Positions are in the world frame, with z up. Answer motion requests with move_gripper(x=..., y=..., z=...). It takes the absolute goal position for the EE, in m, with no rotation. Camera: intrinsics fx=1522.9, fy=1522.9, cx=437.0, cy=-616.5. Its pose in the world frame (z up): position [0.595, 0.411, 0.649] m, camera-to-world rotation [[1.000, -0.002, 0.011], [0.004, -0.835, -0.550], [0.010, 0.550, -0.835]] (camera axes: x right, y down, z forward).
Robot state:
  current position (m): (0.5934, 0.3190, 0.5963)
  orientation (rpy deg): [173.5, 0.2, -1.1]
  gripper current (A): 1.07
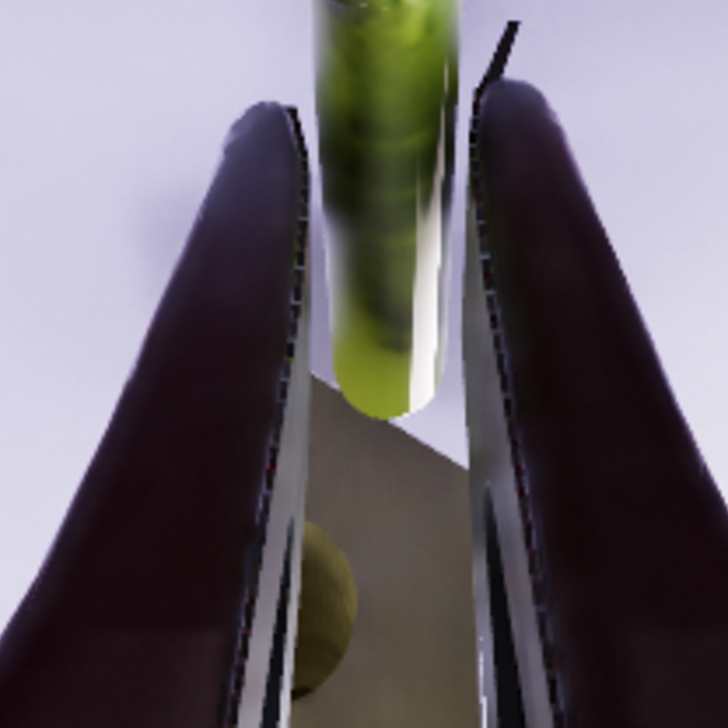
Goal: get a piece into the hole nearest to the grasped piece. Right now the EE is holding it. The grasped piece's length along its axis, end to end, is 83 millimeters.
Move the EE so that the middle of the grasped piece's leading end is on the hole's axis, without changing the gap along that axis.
move_gripper(x=0.5849, y=0.3190, z=0.6045)
